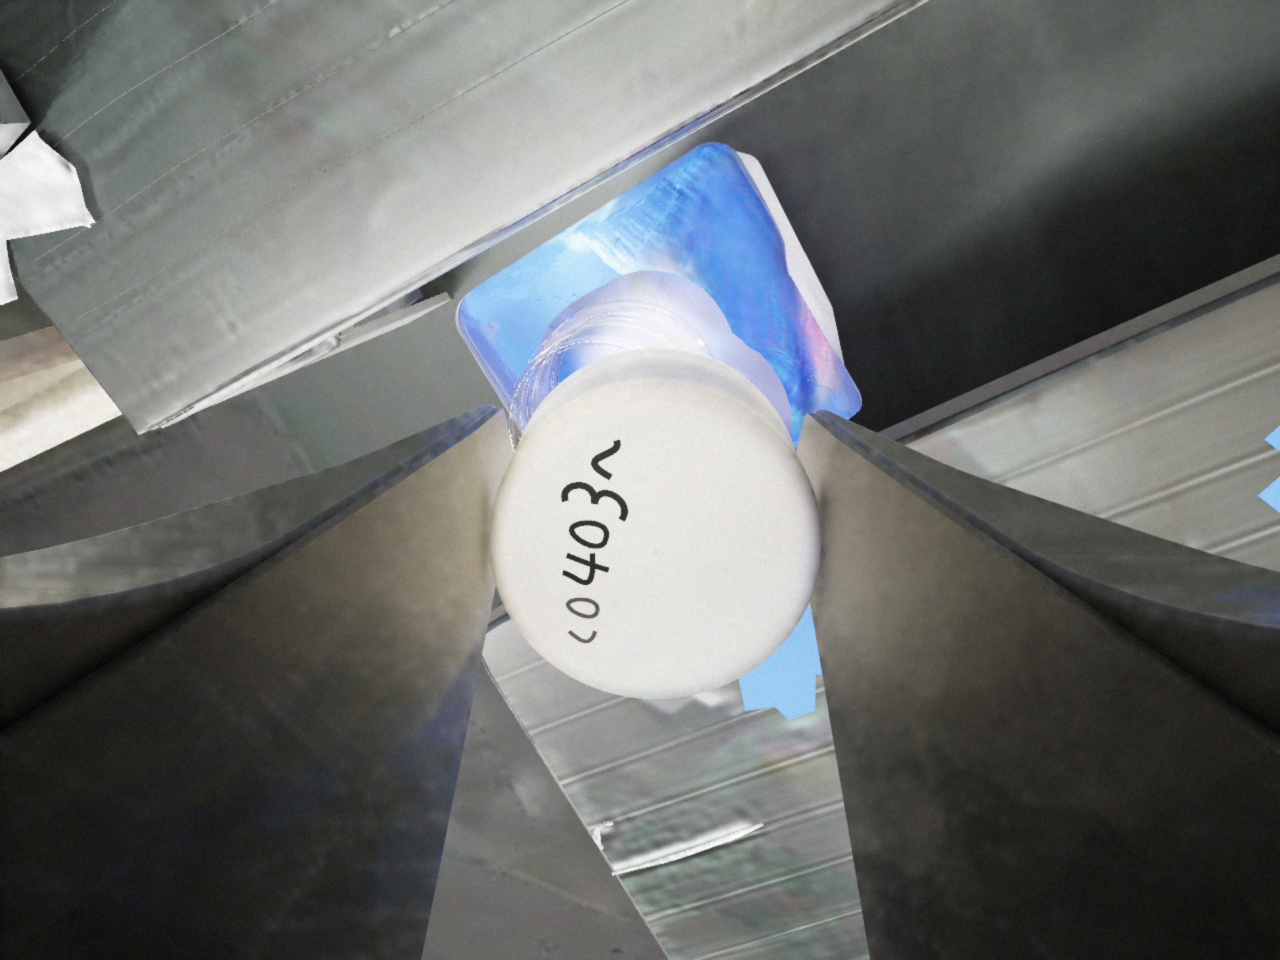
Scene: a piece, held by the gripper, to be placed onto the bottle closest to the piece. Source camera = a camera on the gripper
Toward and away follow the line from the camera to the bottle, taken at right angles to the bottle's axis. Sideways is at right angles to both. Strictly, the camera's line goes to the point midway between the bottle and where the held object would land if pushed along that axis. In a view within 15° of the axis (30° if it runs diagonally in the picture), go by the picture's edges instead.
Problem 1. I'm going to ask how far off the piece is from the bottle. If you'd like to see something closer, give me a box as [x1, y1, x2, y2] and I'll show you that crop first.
[490, 190, 1140, 840]
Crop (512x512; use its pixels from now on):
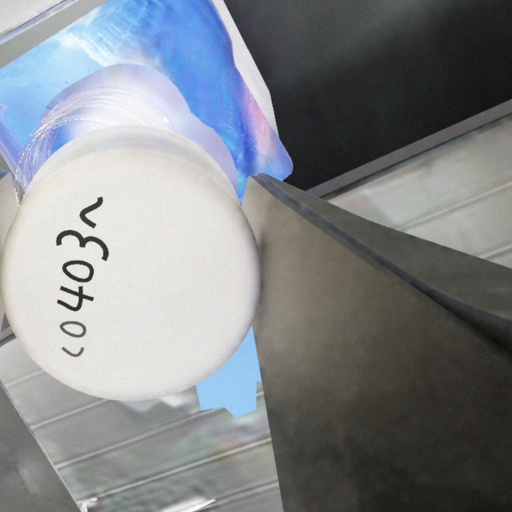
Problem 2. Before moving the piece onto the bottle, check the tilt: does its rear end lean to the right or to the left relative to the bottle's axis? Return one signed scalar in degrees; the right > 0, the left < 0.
5
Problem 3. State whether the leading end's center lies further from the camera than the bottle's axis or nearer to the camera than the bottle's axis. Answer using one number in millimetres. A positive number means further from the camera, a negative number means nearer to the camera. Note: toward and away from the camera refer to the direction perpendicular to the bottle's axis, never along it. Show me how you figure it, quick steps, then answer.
Leading end at [130, 236], bottle at [82, 188]
Gap along the axis ≈ 29.5 mm
Pushed straight on, it lands at [150, 189]
Its miss has a component of 33.0 px nearer to the camera
Scale that way ≈ 4.25 px/mm
Offset = 33.0 / 4.25 = 7.8 mm
Answer: -7.8
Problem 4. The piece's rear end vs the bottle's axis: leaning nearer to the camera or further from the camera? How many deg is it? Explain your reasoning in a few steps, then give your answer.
Leading end at [130, 236]
20 mm back along its center line: [130, 273]
If it were straight, that would be at [110, 282]
The difference has a component of 16.9 px nearer to the camera
At about 5.9 px/mm, that's 16.9 / 5.9 = 2.9 mm
Its rear end leans asin(2.9 / 20) = 8° that way, so its leading end points further from the camera
Answer: Nearer, 8 degrees
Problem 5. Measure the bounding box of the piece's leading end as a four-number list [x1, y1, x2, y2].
[18, 123, 243, 340]
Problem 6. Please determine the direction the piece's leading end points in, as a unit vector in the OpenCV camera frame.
[0.02, -0.27, 0.96]
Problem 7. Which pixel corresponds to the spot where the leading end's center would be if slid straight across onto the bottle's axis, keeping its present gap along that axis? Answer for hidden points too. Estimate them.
[48, 233]
